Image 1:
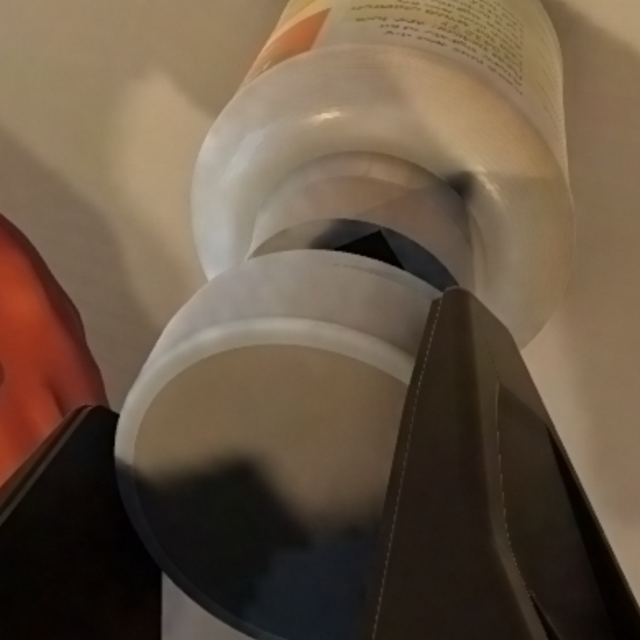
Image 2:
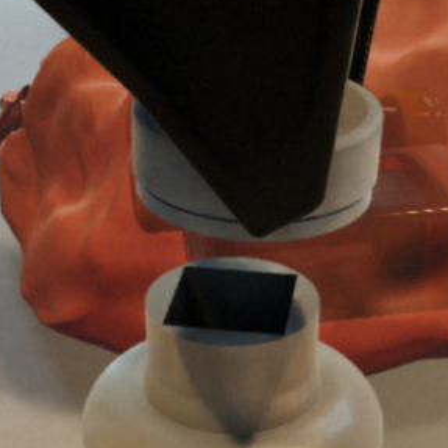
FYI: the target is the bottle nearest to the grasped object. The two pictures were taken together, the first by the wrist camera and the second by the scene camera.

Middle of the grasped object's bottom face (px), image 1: (333, 409)
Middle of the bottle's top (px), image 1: (348, 325)
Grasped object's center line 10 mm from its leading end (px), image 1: (315, 472)
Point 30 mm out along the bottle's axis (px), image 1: (307, 490)
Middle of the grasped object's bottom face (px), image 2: (253, 186)
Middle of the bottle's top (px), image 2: (232, 298)
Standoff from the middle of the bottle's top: 24 mm
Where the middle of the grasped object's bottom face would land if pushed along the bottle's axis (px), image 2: (252, 314)
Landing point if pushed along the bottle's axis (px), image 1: (363, 287)

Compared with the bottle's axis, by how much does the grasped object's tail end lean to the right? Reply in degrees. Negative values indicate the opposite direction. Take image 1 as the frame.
-1

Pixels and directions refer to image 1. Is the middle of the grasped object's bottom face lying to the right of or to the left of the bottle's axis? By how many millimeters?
1 mm right

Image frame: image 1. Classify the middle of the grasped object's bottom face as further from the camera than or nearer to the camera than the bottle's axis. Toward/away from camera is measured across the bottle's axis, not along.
Nearer

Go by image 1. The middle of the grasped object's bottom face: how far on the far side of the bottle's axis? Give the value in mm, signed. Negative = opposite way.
-6

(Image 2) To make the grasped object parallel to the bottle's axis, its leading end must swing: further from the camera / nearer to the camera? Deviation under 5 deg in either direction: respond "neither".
neither
